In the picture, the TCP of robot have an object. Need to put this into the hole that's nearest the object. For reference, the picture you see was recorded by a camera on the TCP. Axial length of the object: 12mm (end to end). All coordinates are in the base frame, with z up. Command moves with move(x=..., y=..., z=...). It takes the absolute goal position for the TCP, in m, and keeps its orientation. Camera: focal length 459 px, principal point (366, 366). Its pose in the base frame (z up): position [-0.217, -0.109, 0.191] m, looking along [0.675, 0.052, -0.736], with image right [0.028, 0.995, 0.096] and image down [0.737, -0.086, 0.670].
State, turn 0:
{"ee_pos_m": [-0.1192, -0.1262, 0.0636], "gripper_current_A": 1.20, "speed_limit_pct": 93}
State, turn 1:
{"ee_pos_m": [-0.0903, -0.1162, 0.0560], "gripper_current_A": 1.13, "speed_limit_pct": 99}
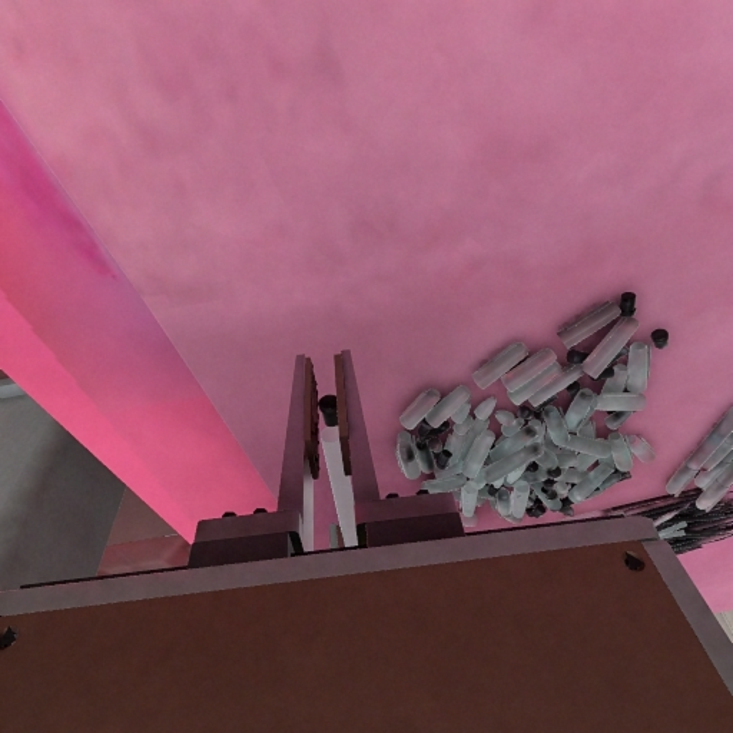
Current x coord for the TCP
-0.0903 m

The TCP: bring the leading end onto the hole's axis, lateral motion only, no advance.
move(x=-0.0901, y=-0.1180, z=0.0536)
